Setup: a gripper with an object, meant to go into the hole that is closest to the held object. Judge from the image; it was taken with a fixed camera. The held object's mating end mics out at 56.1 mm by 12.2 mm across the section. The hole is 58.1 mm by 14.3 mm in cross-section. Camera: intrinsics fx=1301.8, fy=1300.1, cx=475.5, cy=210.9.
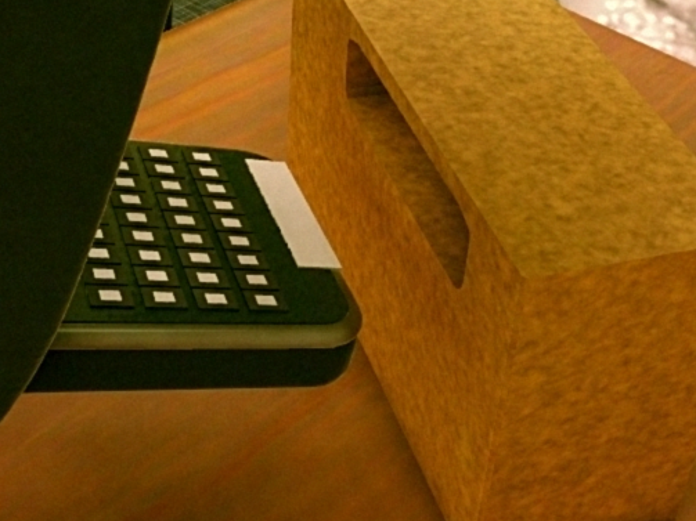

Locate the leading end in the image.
(317, 257)
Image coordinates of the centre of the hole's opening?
(400, 153)
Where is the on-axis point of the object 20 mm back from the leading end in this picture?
(196, 254)
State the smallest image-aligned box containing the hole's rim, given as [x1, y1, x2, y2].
[345, 39, 469, 289]
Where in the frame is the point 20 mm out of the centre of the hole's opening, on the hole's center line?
(282, 169)
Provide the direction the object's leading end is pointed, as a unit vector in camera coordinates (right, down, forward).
[0.88, 0.04, 0.48]
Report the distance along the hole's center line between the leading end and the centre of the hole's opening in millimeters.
16 mm
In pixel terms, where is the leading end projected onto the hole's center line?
(306, 166)
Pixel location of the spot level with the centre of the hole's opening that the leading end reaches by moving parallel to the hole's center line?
(410, 242)
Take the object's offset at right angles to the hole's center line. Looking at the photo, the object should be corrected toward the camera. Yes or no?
Yes
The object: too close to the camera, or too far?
Too far
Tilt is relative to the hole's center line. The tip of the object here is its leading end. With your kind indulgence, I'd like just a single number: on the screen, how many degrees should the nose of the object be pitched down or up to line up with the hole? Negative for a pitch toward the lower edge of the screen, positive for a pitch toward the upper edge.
+10.2°
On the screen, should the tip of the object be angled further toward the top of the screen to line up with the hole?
Yes
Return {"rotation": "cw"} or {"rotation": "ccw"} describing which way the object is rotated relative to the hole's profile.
{"rotation": "ccw"}
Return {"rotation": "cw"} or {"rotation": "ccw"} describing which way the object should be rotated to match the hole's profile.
{"rotation": "cw"}
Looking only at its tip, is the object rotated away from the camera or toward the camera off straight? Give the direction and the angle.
Away from the camera, 7.3°
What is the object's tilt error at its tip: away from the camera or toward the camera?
The tip is off by 7.3° away from the camera.
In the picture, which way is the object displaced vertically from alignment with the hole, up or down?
Down
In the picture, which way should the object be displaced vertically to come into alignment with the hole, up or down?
Up
